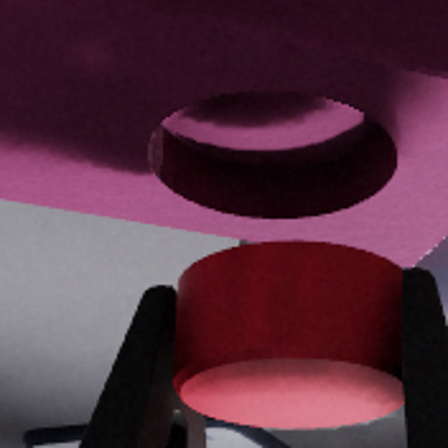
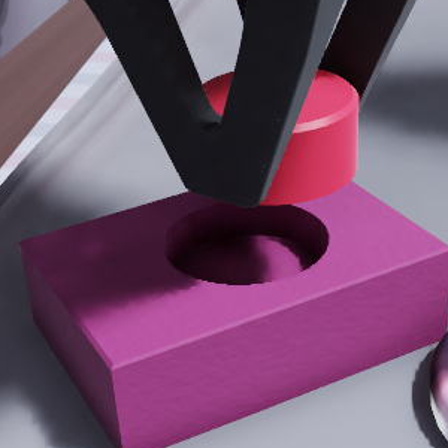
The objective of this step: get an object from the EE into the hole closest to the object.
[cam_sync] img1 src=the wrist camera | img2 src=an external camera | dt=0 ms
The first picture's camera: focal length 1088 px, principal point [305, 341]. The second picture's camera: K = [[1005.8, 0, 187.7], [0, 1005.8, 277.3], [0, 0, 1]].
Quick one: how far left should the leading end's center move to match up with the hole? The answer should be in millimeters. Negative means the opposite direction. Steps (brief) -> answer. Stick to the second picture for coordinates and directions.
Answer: Leading end at [274, 166], hole at [245, 239]
Gap along the axis ≈ 15.9 mm
Pushed straight in, it lands at [276, 241]
Its miss has a component of 31.2 px right
Scale that way ≈ 5.23 px/mm
Offset = 31.2 / 5.23 = 6.0 mm
Answer: 6.0
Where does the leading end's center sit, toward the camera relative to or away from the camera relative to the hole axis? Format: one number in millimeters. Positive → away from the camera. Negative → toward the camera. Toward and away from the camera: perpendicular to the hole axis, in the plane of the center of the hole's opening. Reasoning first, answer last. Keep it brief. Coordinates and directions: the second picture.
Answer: The second picture: leading end at [274, 166], hole at [245, 239]
The first picture: leading end at [295, 292], hole at [272, 161]
Let g be the gap along the axis, d the offset away from the second picture's camera, and s the offset to the right in the second picture
s ≈ 6.0 mm
In the second picture it looks 13.0 mm out along the axis: 0.86 g + 0.51 d - 0.01 s = 13.0
In the first picture it looks 16.3 mm out along the axis: 0.86 g - 0.35 d + 0.36 s = 16.3
Solving: g = 15.9 mm, d = -1.3 mm
Answer: -1.3
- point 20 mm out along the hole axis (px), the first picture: [269, 305]
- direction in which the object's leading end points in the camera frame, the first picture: [0.00, -0.93, 0.36]
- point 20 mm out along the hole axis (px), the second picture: [240, 144]
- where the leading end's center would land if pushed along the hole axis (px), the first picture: [296, 182]
